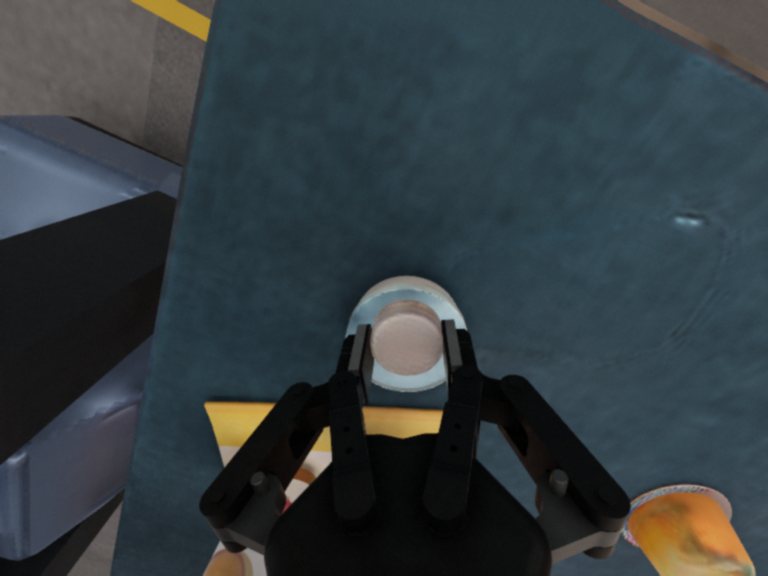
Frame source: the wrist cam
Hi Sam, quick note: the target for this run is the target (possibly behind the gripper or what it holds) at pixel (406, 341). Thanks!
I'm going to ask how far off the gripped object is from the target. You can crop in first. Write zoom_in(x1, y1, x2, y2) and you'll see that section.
zoom_in(320, 150, 610, 440)
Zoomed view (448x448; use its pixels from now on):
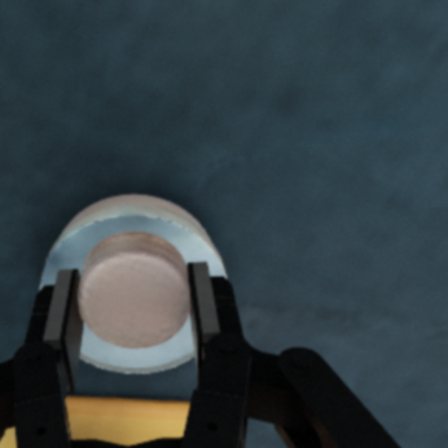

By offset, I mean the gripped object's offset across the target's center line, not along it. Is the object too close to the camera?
Yes.

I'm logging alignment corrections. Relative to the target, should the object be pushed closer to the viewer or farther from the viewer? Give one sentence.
It should be pushed farther from the viewer.
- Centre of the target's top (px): (133, 295)
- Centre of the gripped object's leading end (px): (134, 278)
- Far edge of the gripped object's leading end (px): (133, 322)
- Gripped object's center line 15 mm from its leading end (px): (133, 301)
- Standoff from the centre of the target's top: 23.8 mm
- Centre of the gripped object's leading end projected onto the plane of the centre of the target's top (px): (135, 246)
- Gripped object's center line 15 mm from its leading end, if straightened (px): (134, 301)
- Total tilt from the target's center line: 1°
